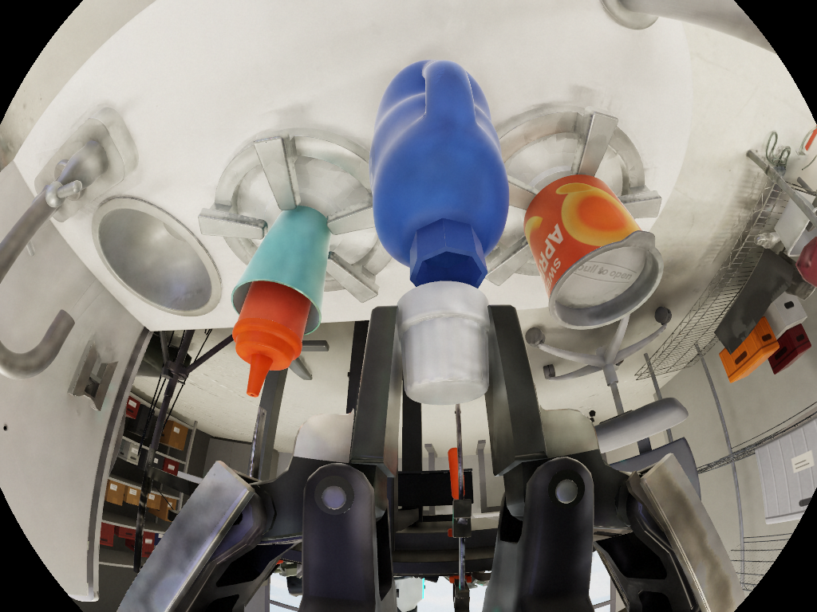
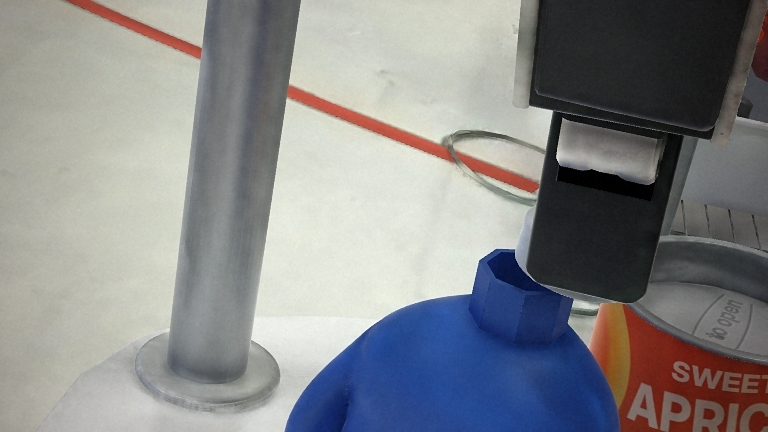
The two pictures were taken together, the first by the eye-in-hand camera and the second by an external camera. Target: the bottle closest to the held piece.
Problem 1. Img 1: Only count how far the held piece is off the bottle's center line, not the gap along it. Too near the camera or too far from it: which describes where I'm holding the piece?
Too far from it.
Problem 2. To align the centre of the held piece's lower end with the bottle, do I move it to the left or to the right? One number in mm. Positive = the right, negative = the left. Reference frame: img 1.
2.5
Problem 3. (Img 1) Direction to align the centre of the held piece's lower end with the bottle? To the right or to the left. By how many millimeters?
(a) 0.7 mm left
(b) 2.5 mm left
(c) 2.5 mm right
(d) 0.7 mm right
c
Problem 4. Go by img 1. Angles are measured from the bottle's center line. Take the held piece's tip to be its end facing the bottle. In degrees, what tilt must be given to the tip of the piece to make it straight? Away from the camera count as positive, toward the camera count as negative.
+2°
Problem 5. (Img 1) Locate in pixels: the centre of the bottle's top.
[449, 276]
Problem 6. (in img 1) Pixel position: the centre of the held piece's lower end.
[442, 309]
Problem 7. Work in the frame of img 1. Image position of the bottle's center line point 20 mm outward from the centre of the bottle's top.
[456, 346]
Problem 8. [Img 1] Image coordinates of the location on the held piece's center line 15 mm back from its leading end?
[445, 361]
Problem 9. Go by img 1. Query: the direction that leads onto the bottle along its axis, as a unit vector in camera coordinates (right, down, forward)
[0.00, -0.79, 0.61]
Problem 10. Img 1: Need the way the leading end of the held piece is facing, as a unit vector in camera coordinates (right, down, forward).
[0.01, -0.82, 0.57]
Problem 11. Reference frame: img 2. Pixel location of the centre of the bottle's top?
[528, 271]
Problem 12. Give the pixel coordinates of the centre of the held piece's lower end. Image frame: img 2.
[576, 270]
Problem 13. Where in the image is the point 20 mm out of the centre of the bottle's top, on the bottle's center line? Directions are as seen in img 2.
[551, 179]
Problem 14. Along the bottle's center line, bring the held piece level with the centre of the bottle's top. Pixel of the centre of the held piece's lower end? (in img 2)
[571, 286]
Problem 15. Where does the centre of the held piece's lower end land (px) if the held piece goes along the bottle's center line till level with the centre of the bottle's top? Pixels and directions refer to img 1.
[441, 298]
